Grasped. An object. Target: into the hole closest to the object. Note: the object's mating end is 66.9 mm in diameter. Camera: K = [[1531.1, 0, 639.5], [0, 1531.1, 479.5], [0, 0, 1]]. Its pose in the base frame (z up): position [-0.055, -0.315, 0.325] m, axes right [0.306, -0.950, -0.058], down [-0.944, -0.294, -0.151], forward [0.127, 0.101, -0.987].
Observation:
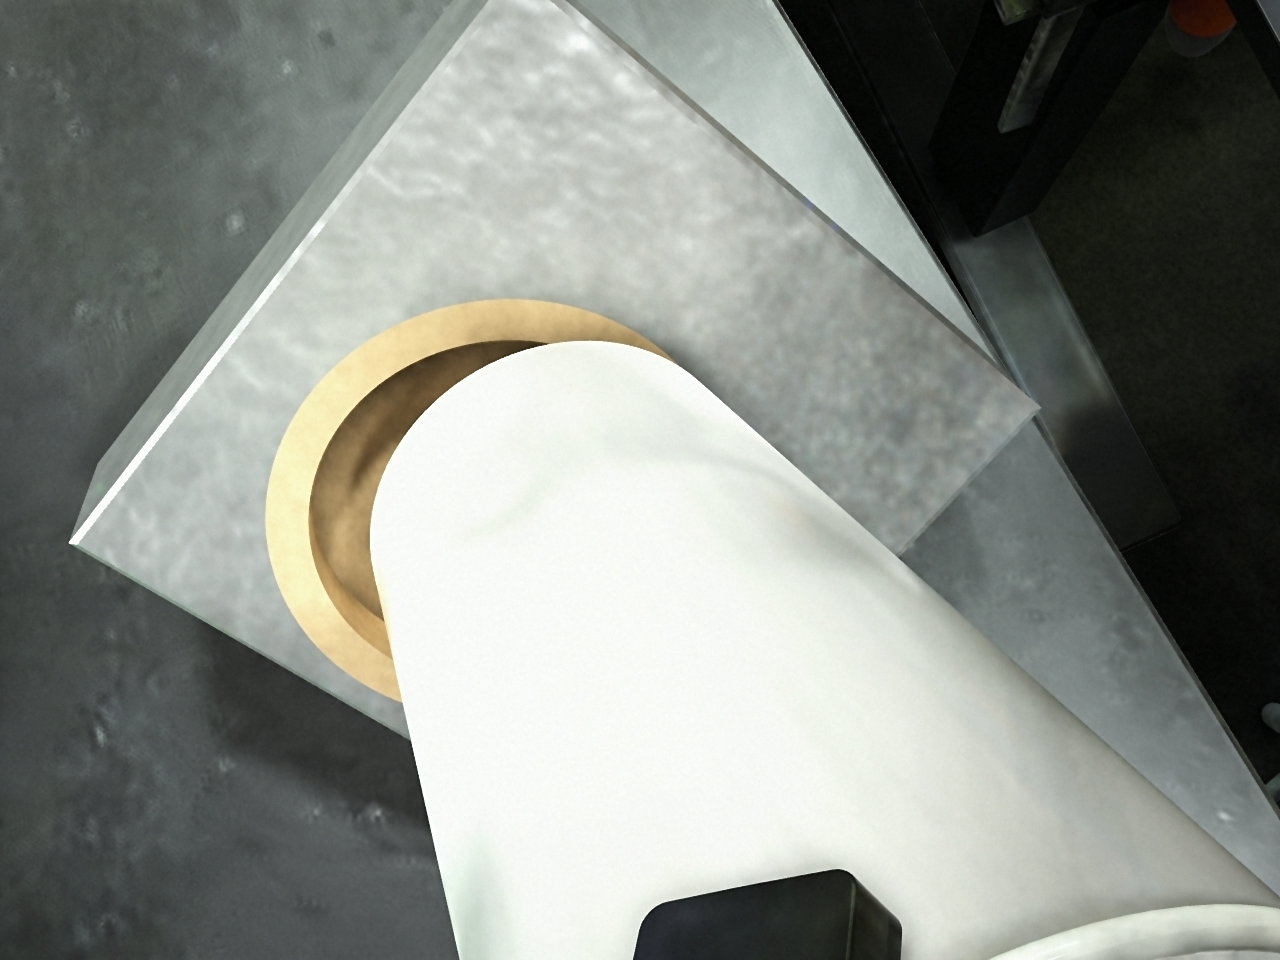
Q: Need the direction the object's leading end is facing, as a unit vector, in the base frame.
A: [0.45, 0.54, -0.71]
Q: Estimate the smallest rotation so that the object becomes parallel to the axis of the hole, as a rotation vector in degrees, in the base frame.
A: [-10, 2, -5]
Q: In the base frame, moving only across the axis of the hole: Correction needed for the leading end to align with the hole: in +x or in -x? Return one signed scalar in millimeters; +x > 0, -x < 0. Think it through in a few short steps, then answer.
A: Move right ≈ -9.1 mm, along [0.51, -0.86, -0.10]
Move away from the camera ≈ 3.6 mm, along [-0.72, -0.36, -0.59]
x: -9.1 × 0.51 + 3.6 × -0.72 = -7.2 mm
Final answer: -7.2
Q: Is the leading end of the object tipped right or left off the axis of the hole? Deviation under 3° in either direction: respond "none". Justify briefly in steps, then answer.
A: Leading end at [557, 510]
50 mm back along its center line: [659, 682]
If it were straight, that would be at [597, 668]
The difference has a component of 58.3 px right
At about 6.98 px/mm, that's 58.3 / 6.98 = 8.4 mm
Its back end leans asin(8.4 / 50) = 10° that way, so its leading end points left
Final answer: left
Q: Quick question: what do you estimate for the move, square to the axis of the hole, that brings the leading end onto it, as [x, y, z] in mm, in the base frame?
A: [-7.2, 6.5, -1.2]
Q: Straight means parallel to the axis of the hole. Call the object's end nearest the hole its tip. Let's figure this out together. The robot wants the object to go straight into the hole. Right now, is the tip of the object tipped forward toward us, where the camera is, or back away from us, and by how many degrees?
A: Forward toward us, 6 degrees.
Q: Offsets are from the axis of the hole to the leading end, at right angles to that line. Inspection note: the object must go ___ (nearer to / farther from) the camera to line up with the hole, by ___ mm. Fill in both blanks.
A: Farther from, 3.6 mm
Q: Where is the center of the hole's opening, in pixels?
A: [506, 522]
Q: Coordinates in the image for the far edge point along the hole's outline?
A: [541, 680]
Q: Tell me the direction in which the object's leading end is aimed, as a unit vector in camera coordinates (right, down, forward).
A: [-0.34, -0.48, 0.81]
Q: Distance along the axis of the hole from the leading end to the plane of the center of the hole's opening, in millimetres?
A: 6.9 mm
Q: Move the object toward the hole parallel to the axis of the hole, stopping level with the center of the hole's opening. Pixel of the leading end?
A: [553, 493]
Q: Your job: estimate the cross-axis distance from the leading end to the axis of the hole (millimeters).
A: 9.8 mm
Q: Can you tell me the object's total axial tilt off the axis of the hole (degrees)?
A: 11°
